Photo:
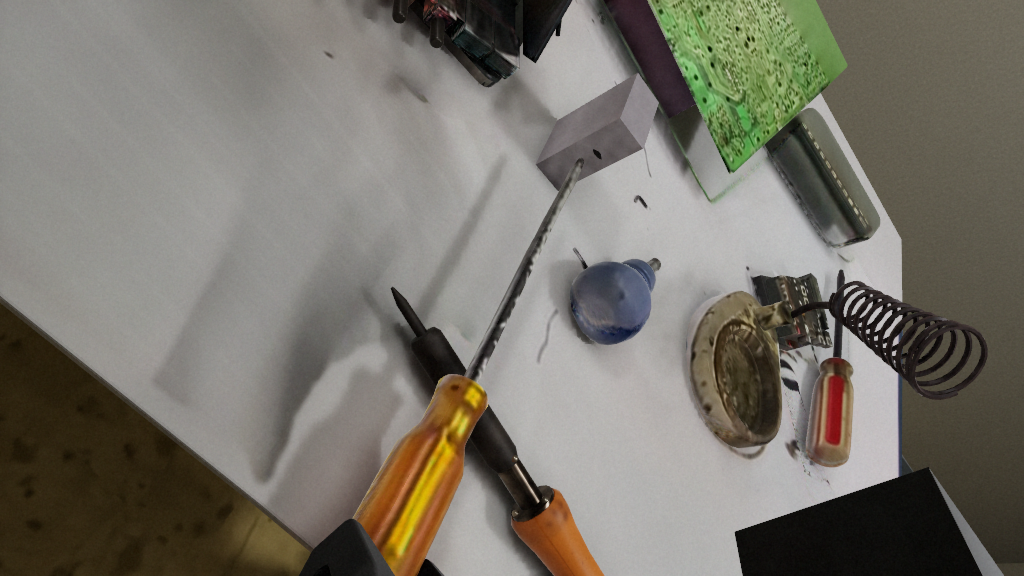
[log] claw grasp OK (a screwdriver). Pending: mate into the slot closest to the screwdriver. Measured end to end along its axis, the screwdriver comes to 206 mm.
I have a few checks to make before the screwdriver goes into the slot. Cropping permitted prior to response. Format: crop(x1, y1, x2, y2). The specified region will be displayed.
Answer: crop(540, 120, 640, 220)
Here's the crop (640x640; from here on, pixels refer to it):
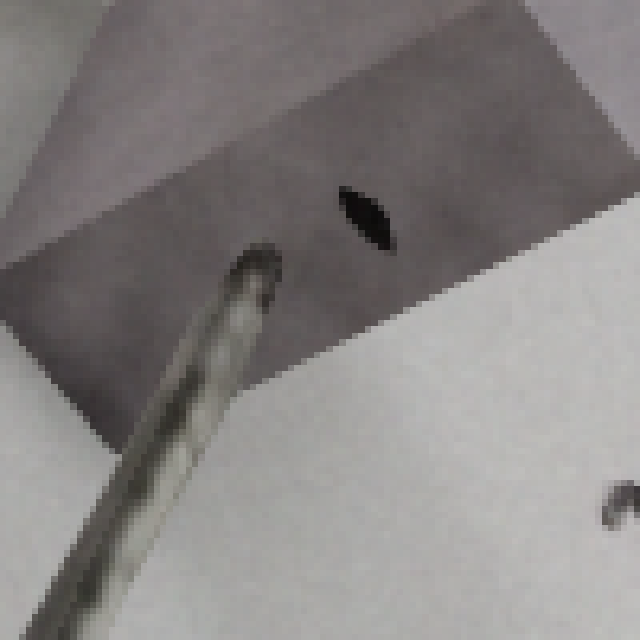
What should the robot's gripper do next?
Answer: Swing the screwdriver's rear end 2.8 degrees right and 2.5 degrees toward the camera, pivoting on its leading end. Move the screwdriver 5.5 mm right and 2.6 mm away from the camera. Then push it straight in.
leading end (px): [269, 249]
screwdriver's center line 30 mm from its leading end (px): [128, 522]
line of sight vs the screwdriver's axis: 39.8 degrees
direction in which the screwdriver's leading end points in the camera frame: [0.37, -0.70, 0.61]
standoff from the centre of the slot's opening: 11.1 mm
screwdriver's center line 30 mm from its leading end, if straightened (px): [155, 517]
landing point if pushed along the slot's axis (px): [308, 159]
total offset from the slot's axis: 6.1 mm
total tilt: 3.7 degrees
